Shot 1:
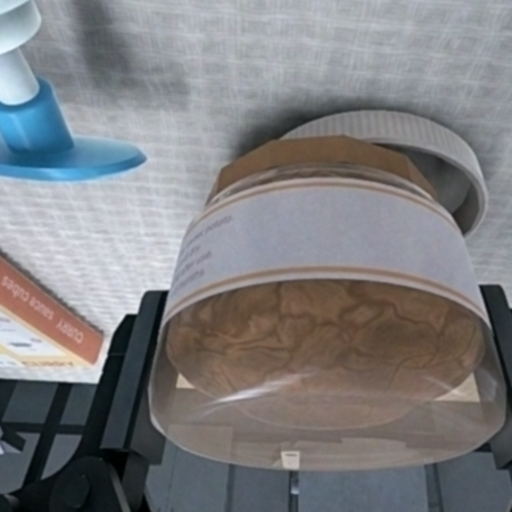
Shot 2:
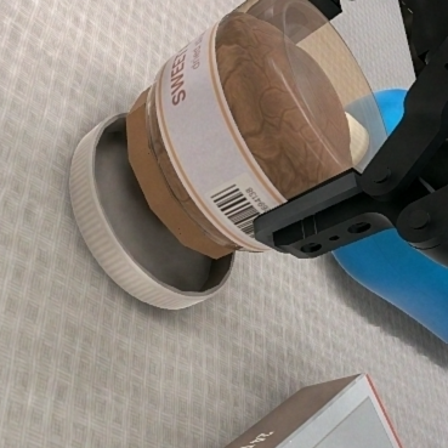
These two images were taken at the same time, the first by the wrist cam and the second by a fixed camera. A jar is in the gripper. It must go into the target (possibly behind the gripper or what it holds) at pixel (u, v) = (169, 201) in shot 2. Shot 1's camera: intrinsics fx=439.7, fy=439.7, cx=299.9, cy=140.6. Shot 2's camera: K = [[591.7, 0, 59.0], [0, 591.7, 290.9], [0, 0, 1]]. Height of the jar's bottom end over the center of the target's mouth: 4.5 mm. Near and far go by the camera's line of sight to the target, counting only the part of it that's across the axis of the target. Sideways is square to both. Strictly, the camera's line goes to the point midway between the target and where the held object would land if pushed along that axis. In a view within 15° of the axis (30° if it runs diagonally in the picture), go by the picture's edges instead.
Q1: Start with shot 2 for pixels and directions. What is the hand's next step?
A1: Swing the jar's rear end 2 deg up in the image, pivoting on its leading end. Shift the jar 5 mm down in the image and 17 mm closer to the camera. Then slide it straight in.
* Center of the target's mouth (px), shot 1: (364, 219)
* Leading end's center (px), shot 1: (319, 216)
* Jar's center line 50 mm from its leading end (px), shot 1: (323, 379)
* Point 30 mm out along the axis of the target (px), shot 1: (372, 302)
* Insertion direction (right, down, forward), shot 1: [0.02, -0.73, 0.68]
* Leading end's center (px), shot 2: (190, 172)
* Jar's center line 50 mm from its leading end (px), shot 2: (301, 108)
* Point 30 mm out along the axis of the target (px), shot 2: (229, 164)
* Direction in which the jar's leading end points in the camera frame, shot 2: [-0.62, 0.31, 0.72]
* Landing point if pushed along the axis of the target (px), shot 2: (182, 178)
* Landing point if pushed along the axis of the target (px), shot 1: (319, 205)
